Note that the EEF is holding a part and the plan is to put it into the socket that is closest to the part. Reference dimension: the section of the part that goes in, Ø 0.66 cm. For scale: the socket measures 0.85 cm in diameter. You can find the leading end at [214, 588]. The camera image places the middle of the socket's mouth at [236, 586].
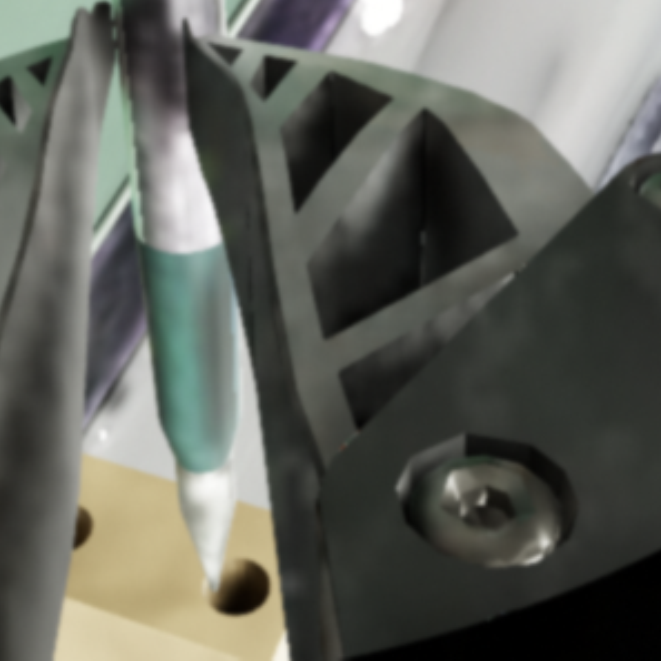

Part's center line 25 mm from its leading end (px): [202, 434]
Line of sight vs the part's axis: 40°
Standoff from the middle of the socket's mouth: 2 mm
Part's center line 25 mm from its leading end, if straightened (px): [205, 436]
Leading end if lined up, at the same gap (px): [236, 574]
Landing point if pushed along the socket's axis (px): [214, 599]
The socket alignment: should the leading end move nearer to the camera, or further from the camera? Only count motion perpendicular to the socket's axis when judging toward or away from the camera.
Further
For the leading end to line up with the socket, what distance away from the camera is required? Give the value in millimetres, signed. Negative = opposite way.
2
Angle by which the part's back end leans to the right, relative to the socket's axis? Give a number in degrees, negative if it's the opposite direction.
-1
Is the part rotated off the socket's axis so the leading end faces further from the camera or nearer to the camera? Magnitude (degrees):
Nearer, 1°
